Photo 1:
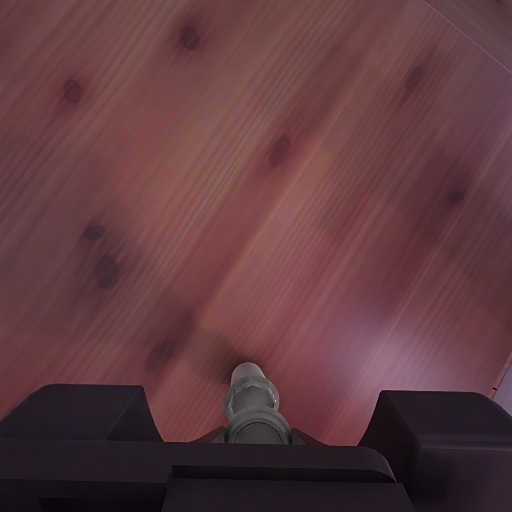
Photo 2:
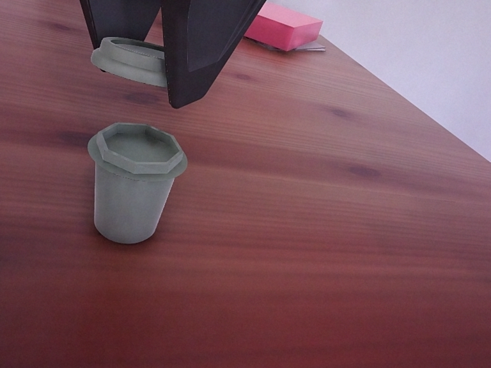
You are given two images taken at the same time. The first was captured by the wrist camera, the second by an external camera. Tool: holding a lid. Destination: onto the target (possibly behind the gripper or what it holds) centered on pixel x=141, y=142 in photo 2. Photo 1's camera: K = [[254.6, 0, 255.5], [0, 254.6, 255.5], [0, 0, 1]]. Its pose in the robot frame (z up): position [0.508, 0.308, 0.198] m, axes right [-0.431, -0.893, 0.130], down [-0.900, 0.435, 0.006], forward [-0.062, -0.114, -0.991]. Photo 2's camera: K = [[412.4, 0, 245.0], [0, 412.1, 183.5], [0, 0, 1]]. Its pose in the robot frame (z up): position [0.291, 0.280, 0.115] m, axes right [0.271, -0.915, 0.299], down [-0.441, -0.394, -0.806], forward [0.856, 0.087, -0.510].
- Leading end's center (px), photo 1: (258,440)
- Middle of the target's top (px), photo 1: (253,407)
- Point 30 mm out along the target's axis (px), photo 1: (260,442)
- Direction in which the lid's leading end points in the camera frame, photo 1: [0.01, 0.08, 1.00]
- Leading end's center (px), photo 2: (149,72)
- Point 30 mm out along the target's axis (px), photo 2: (157,62)
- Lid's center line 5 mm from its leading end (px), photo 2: (152,57)
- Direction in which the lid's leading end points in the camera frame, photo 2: [-0.25, 0.89, 0.38]
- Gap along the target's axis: 26 mm
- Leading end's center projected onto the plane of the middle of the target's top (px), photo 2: (136,142)
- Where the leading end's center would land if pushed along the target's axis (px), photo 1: (252,410)
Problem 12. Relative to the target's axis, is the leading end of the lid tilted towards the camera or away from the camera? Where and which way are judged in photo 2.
Towards
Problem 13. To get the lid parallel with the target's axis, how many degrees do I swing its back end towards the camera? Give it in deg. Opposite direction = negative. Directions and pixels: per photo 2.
9.4
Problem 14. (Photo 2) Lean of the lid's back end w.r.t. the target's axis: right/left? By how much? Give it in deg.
1.3° left
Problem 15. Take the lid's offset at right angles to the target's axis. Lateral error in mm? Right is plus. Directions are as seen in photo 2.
-2 mm
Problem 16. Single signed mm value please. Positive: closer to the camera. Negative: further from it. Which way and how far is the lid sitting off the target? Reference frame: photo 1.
-2
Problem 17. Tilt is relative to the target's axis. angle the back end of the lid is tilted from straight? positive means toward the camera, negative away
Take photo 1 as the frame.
+6.6°
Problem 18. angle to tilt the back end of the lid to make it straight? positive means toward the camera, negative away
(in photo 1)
-6.6°
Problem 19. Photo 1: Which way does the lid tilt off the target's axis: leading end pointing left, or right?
Right
